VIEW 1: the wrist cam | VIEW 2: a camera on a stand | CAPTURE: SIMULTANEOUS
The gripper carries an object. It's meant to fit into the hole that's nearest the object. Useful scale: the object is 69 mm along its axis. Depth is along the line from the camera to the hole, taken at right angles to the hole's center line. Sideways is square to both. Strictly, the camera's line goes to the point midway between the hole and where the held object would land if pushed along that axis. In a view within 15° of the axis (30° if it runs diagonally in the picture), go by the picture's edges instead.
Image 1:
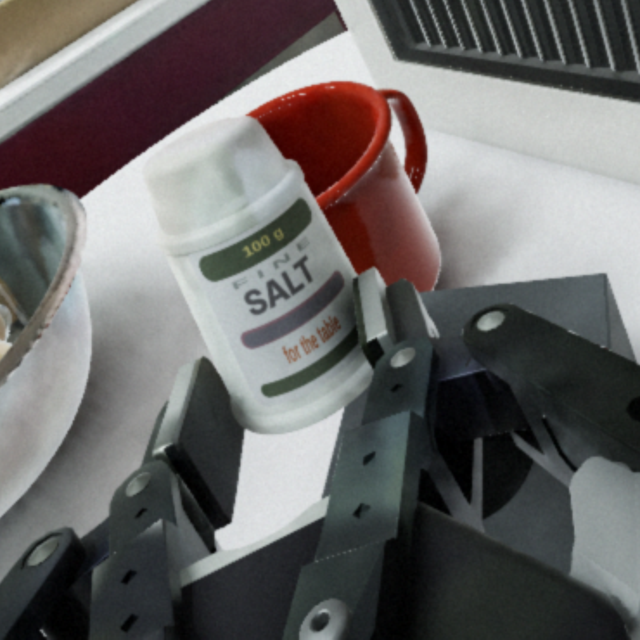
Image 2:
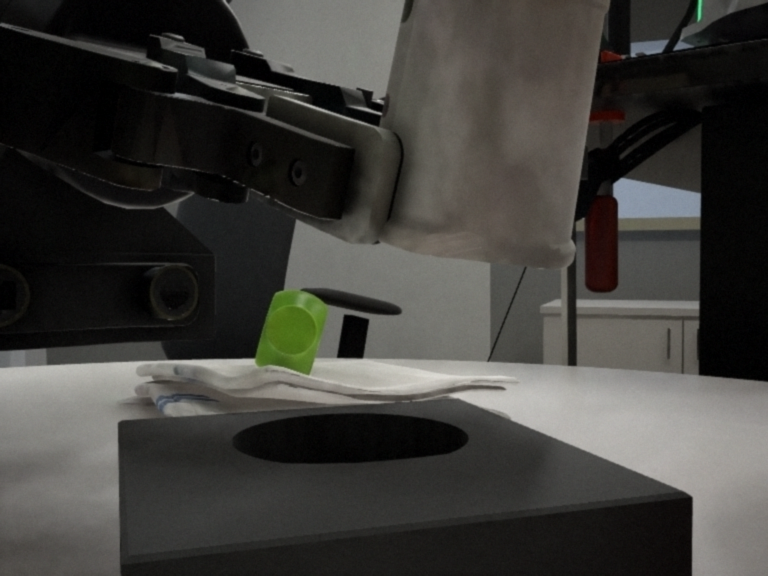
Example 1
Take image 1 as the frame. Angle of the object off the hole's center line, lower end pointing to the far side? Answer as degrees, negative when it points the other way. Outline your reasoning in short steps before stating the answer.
Lower end at [314, 369]
50 mm back along its center line: [228, 202]
If it were straight, that would be at [220, 233]
The difference has a component of 28.8 px to the far side
At about 2.23 px/mm, that's 28.8 / 2.23 = 12.9 mm
Its top leans asin(12.9 / 50) = 15° that way, so its lower end points to the near side
Final answer: -15
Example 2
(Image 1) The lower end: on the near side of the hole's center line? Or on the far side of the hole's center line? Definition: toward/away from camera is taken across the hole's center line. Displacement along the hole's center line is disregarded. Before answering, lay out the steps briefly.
Image 1: lower end at [314, 369], hole at [454, 439]
Image 2: lower end at [462, 243], hole at [350, 436]
Let g be the gap along the axis, d the offset away from image 1's camera, and s the offset to the right in image 1
s ≈ -20.7 mm
In image 1 it looks 31.6 mm out along the axis: 0.59 g + 0.81 d + 0.07 s = 31.6
In image 2 it looks 38.3 mm out along the axis: 0.98 g - 0.12 d - 0.18 s = 38.3
Solving: g = 37.0 mm, d = 13.9 mm
Final answer: far side
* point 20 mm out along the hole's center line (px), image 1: [428, 395]
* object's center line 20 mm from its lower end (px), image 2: [481, 146]
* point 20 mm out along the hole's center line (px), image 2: [350, 332]
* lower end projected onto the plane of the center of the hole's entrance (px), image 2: [462, 424]
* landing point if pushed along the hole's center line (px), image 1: [370, 449]
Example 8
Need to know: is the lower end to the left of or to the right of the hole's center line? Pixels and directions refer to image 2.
right
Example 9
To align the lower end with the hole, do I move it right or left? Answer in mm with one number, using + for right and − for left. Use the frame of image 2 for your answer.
-22.3
